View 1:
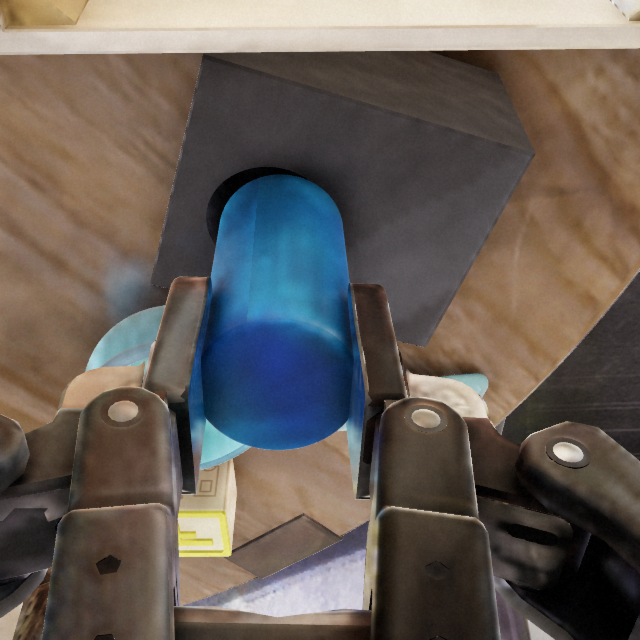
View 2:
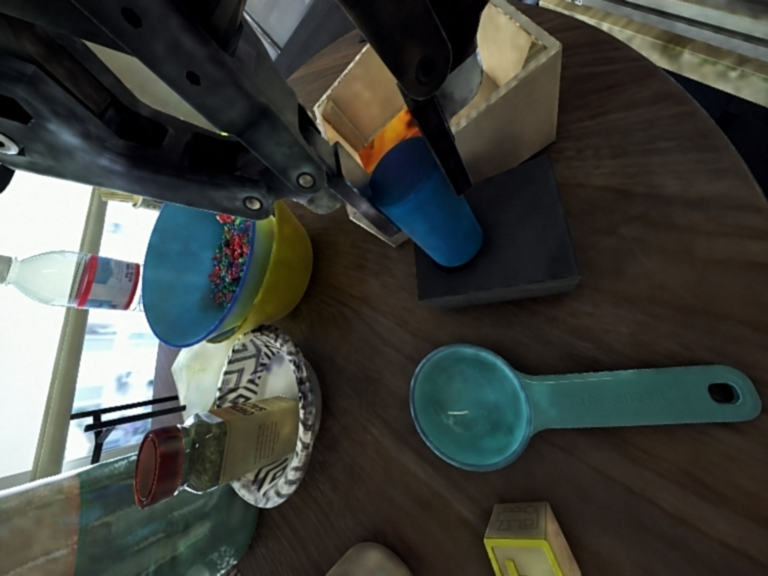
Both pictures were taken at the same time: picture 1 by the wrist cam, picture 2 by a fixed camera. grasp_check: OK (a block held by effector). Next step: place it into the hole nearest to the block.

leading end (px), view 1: [281, 230]
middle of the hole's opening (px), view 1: [268, 221]
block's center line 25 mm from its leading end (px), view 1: [280, 285]
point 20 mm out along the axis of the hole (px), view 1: [266, 272]
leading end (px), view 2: [455, 242]
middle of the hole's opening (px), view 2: [452, 247]
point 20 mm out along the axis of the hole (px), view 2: [439, 234]
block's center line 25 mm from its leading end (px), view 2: [437, 219]
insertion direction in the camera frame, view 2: [0.54, 0.18, 0.82]
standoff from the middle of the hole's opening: 4 mm
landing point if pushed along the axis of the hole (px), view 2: [457, 244]
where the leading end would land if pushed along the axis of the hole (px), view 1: [281, 222]

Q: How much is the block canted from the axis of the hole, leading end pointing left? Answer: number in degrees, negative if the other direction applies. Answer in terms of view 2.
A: -2.2

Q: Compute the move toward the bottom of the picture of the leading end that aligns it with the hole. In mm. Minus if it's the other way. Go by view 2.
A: 1

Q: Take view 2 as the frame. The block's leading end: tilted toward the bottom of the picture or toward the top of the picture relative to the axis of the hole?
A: down

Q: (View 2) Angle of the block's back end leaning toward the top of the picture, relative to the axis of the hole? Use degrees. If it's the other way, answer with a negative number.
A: 6.9

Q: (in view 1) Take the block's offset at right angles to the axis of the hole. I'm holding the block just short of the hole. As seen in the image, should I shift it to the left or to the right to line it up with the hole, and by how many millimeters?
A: To the left, 3 mm

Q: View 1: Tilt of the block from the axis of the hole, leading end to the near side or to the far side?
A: far side

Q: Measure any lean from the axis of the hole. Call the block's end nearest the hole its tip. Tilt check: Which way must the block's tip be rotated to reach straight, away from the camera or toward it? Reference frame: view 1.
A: The tip must be rotated 7.3° toward the camera.
